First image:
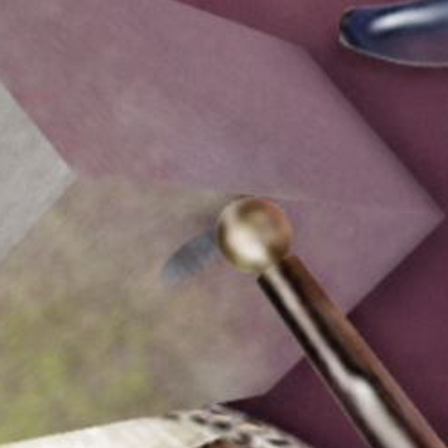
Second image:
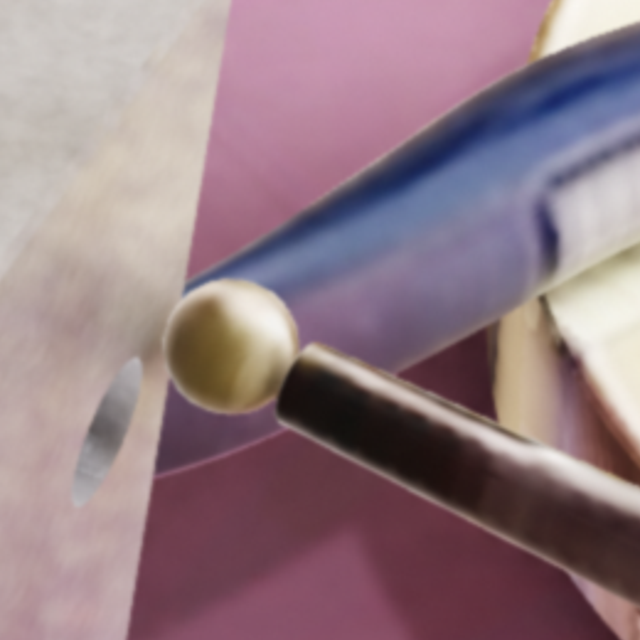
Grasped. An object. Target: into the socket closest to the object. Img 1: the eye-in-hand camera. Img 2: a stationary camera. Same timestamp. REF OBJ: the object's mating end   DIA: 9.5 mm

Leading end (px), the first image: [231, 205]
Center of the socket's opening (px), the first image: [195, 256]
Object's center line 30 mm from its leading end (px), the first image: [372, 392]
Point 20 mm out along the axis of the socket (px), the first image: [288, 371]
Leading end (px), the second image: [171, 318]
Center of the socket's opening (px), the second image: [107, 432]
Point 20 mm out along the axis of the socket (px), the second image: [368, 538]
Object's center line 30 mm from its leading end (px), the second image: [549, 497]
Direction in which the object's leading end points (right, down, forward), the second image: [-0.90, -0.42, 0.13]
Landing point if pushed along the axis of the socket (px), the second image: [170, 317]
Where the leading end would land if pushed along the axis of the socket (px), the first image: [231, 205]

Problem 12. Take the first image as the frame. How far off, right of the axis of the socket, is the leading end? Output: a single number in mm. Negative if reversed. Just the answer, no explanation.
7.7

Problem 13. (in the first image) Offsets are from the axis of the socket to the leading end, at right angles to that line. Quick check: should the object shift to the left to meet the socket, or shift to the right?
It should shift to the left.

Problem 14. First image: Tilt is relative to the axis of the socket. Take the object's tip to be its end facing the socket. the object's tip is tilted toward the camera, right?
yes

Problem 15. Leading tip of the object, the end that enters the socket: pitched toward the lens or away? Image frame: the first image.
Toward the lens

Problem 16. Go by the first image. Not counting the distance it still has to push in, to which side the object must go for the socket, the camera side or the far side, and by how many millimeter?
To the far side, 6.6 mm.

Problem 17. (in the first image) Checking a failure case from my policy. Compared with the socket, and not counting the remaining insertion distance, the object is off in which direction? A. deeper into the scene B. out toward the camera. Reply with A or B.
B
